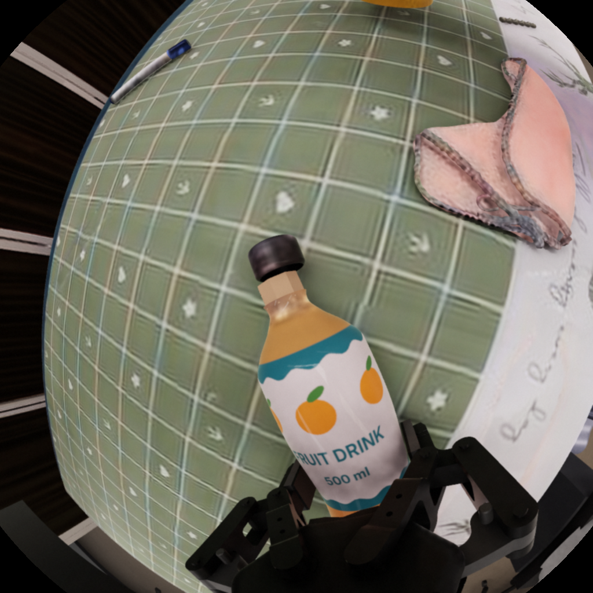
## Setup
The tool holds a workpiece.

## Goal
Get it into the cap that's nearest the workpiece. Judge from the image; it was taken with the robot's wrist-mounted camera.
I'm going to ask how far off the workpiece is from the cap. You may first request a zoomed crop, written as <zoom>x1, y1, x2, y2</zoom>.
<zoom>190, 240, 400, 450</zoom>
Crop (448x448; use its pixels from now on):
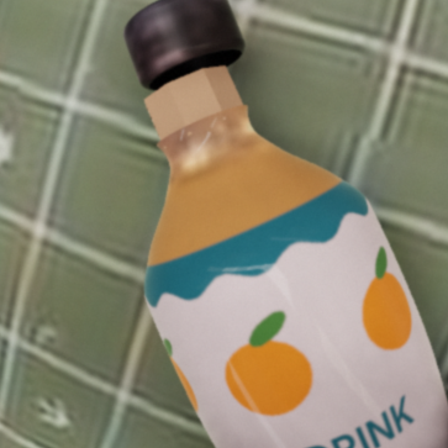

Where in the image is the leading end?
(184, 86)

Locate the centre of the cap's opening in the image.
(195, 70)

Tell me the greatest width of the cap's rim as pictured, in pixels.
99 px

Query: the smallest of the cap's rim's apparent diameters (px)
22 px

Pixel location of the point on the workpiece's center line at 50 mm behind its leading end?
(260, 259)

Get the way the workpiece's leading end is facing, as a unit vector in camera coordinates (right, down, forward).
[-0.40, -0.91, 0.12]

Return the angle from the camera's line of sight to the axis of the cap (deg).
77.4 degrees

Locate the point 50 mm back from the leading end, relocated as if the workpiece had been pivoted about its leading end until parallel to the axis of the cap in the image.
(252, 263)

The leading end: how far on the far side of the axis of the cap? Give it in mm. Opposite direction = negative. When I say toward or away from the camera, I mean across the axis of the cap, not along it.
1.9

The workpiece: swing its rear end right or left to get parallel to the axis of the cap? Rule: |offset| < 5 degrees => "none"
none
